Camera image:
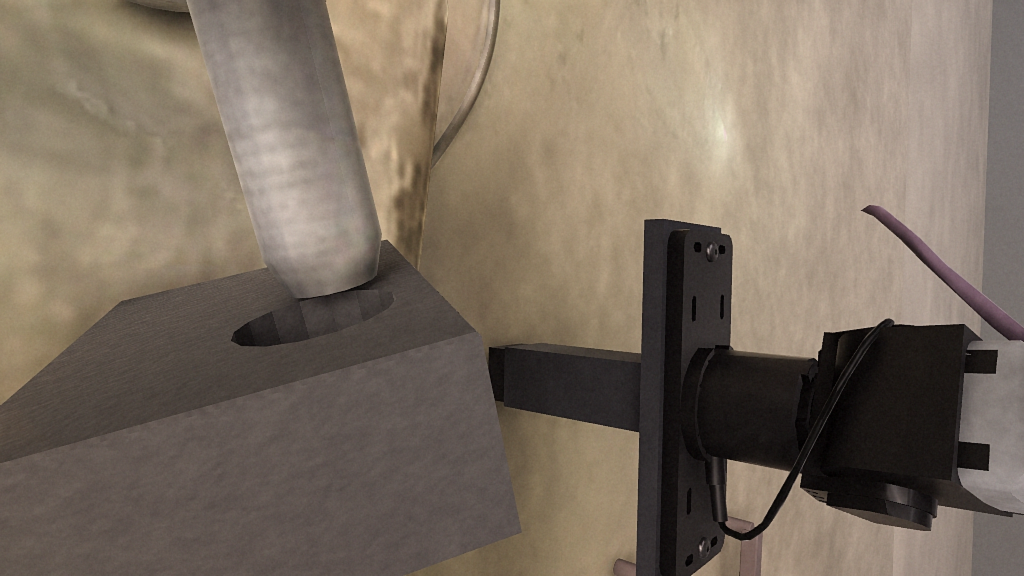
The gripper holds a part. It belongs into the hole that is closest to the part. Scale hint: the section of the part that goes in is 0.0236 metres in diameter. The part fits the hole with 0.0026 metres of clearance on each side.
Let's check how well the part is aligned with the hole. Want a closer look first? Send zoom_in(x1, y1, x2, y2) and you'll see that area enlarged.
zoom_in(180, 0, 580, 400)
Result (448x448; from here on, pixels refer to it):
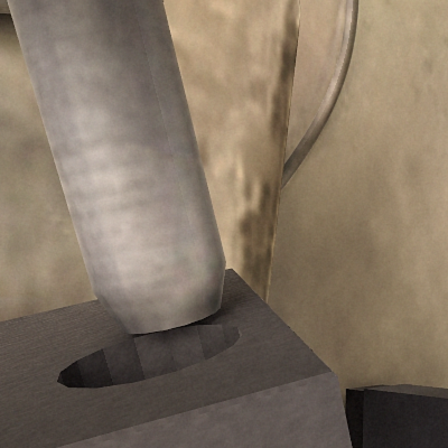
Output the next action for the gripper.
Shift the part 5 mm left and 18 mm toward the camera. Then push it straight in.
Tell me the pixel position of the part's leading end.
[172, 318]
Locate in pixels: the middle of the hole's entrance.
[152, 353]
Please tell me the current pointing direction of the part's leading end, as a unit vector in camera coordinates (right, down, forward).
[0.18, 0.95, 0.26]
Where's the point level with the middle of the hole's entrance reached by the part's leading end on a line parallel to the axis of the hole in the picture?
[173, 324]
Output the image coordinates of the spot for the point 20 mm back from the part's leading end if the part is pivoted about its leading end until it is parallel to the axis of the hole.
[143, 210]
